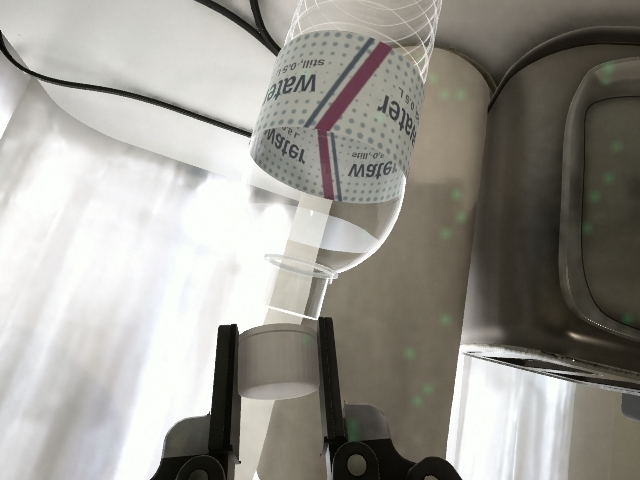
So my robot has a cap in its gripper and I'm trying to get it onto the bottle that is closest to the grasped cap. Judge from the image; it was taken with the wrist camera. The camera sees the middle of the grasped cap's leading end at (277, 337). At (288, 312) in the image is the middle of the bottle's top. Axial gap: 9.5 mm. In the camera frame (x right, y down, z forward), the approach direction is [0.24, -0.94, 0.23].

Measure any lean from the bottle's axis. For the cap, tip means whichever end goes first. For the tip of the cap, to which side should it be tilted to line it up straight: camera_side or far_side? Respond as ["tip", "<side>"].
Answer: ["tip", "camera_side"]
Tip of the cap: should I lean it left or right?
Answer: Right.
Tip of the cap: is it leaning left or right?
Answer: Left.
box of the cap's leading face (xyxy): [237, 323, 316, 350]
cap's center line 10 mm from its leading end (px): (278, 366)
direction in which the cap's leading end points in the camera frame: [-0.09, -0.84, 0.54]
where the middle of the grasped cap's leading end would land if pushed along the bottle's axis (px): (284, 311)
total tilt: 27°
